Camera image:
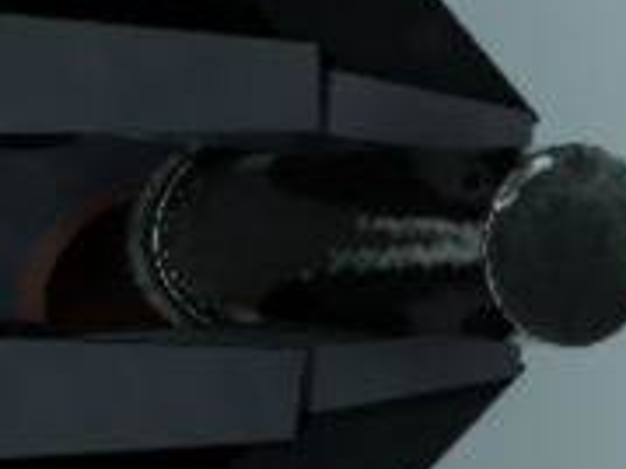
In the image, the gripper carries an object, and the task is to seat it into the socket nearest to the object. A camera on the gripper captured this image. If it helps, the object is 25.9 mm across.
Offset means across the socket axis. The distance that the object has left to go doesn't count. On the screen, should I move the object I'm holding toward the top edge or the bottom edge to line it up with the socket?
bottom
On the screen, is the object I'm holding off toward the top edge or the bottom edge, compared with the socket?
top
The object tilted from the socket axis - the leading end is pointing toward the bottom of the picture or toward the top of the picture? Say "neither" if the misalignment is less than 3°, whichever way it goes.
neither
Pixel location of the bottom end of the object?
(245, 236)
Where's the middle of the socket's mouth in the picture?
(176, 298)
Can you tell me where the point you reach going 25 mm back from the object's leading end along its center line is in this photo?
(356, 239)
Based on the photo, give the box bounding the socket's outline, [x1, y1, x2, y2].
[43, 192, 291, 405]
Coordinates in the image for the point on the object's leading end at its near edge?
(120, 226)
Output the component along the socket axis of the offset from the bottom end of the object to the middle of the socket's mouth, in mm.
15.5
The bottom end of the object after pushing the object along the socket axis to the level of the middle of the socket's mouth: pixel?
(186, 234)
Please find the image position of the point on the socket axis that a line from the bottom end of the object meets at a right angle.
(235, 303)
